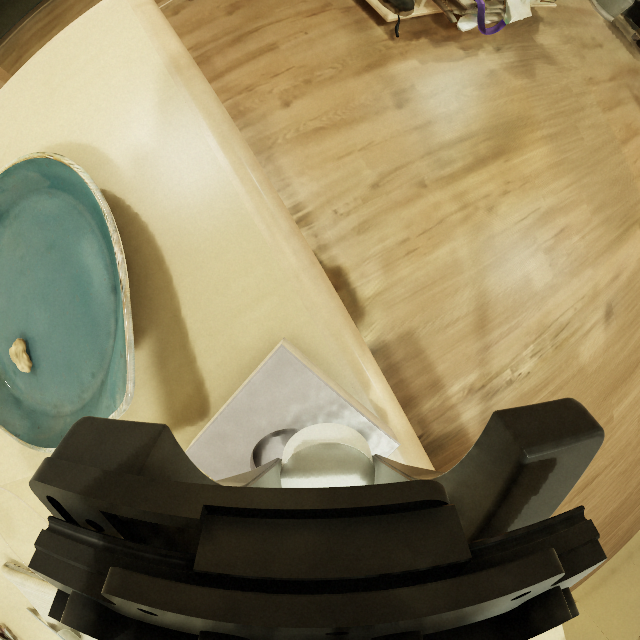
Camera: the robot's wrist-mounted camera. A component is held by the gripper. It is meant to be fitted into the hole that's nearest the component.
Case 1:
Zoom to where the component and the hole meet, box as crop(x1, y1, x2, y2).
crop(160, 310, 420, 570)
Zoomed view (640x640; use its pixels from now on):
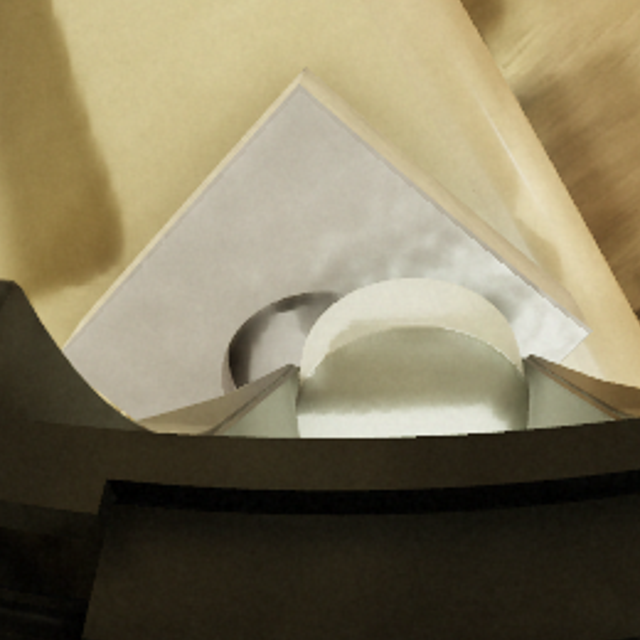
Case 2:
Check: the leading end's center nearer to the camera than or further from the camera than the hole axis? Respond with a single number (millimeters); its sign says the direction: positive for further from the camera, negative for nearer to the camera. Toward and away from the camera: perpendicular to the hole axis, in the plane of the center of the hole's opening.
-8.9
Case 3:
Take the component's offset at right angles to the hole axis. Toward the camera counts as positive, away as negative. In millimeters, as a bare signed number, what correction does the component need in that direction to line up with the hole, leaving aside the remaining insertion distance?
-8.9
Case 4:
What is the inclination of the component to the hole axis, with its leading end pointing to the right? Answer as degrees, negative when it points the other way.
2
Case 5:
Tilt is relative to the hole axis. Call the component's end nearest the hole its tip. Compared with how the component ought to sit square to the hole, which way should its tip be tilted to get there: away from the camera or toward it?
Away from the camera
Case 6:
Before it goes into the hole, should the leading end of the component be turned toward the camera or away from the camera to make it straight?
away
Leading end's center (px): (411, 369)
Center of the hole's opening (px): (328, 386)
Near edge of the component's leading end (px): (411, 277)
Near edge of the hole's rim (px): (324, 291)
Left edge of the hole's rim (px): (221, 384)
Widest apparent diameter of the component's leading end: 218 px
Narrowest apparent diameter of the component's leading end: 171 px
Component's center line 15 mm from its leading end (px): (413, 415)
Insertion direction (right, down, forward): [-0.04, -0.11, 0.99]
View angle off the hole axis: 32 deg
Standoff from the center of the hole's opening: 8.3 mm
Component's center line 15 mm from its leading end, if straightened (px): (416, 409)
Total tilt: 6 deg
